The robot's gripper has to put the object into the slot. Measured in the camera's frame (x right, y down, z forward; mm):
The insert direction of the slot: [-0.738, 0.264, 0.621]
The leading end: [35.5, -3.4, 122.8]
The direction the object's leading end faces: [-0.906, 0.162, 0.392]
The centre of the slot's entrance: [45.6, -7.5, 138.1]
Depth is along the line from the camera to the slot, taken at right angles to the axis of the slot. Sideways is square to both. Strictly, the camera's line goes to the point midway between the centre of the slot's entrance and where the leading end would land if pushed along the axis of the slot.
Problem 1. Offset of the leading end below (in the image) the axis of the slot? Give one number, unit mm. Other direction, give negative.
1.7

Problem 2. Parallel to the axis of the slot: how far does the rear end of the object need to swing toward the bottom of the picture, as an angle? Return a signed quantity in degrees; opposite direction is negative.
-8

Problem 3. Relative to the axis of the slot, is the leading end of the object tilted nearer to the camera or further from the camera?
nearer

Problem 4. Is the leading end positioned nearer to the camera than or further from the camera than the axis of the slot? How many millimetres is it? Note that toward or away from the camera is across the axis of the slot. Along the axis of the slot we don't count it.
nearer, 18.8 mm
